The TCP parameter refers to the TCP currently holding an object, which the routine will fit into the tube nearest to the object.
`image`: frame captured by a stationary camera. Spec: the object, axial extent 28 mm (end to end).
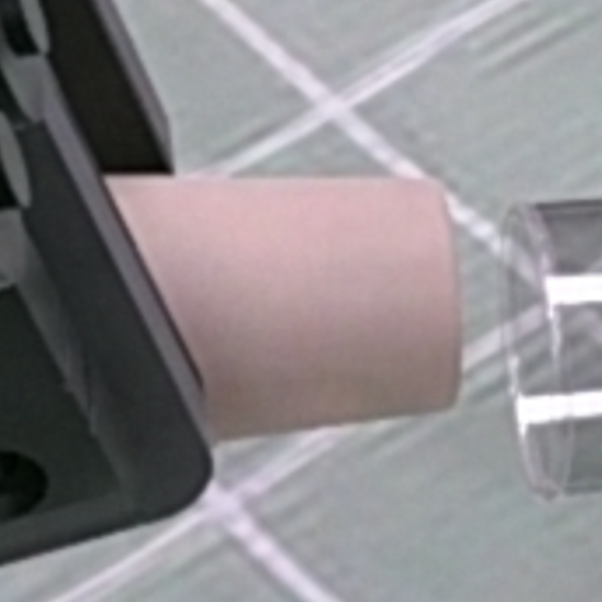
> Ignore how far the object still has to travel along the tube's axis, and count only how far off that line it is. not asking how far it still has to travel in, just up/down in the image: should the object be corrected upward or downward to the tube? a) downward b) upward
a
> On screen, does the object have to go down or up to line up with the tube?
Down
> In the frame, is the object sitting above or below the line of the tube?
Above
